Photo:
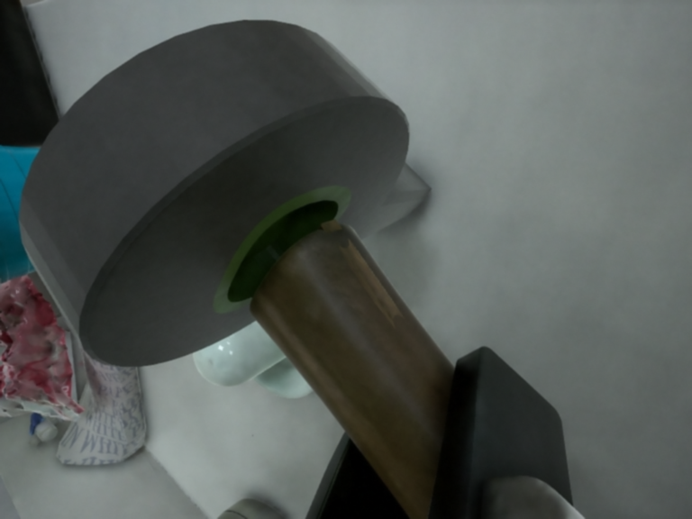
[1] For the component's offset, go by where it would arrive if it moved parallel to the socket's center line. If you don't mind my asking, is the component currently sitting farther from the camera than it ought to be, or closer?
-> farther
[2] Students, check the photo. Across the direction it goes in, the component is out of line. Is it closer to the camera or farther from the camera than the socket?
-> Farther
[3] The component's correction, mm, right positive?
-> -0.6 mm
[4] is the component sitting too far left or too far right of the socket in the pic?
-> too far right
